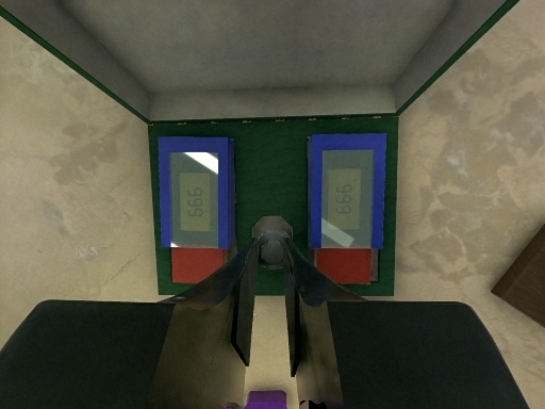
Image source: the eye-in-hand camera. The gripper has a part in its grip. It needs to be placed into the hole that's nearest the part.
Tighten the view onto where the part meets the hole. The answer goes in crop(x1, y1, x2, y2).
crop(200, 180, 320, 300)
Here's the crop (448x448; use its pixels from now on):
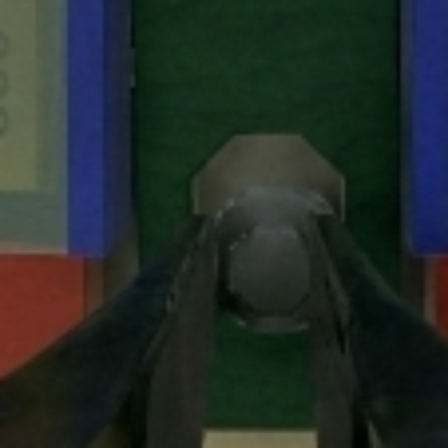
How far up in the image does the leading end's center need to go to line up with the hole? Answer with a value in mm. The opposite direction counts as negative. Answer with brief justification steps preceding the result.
Leading end at [277, 251], hole at [267, 210]
Gap along the axis ≈ 3.0 mm
Pushed straight in, it lands at [277, 246]
Its miss has a component of 36.6 px down in the image
Scale that way ≈ 5.13 px/mm
Offset = 36.6 / 5.13 = 7.1 mm
Answer: +7.1
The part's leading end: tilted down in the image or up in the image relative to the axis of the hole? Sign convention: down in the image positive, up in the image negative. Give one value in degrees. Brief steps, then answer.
Leading end at [277, 251]
20 mm back along its center line: [274, 265]
If it were straight, that would be at [272, 283]
The difference has a component of 18.0 px up in the image
At about 5.91 px/mm, that's 18.0 / 5.91 = 3.0 mm
Its rear end leans asin(3.0 / 20) = 9° that way, so its leading end points down in the image
Answer: +9
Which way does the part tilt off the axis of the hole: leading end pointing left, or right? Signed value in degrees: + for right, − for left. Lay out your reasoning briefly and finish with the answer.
Leading end at [277, 251]
20 mm back along its center line: [274, 265]
If it were straight, that would be at [272, 283]
The difference has a component of 1.7 px right
At about 6.04 px/mm, that's 1.7 / 6.04 = 0.3 mm
Its rear end leans asin(0.3 / 20) = 1° that way, so its leading end points left
Answer: -1
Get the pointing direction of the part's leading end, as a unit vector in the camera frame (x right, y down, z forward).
[0.03, 0.07, 1.00]
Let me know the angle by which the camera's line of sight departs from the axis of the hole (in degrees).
13
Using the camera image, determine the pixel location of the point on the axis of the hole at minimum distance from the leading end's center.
[266, 213]
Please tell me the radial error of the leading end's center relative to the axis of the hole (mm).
7.4
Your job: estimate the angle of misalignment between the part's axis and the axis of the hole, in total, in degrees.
9
